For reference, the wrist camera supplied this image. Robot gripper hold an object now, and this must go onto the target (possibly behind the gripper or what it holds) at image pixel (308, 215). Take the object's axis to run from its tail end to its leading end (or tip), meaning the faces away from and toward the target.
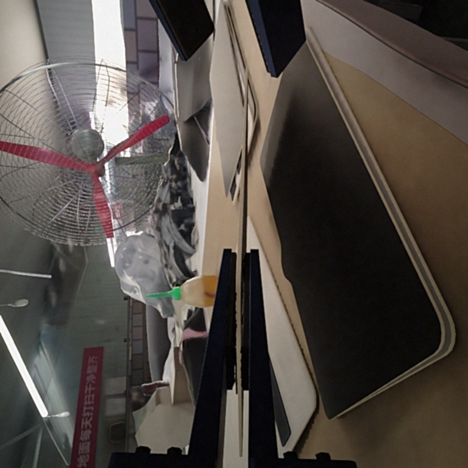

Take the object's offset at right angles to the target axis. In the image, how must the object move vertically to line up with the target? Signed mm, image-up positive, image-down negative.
+11 mm
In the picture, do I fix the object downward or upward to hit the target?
Fix it upward in the picture.
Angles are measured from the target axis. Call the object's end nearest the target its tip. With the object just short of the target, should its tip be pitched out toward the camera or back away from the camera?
Back away from the camera
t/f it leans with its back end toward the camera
false
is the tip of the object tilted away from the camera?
no
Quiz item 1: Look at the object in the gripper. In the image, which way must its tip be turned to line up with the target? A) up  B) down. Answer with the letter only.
A
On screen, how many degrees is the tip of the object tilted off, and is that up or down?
2°, down
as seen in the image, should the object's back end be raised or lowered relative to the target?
it should be lowered.
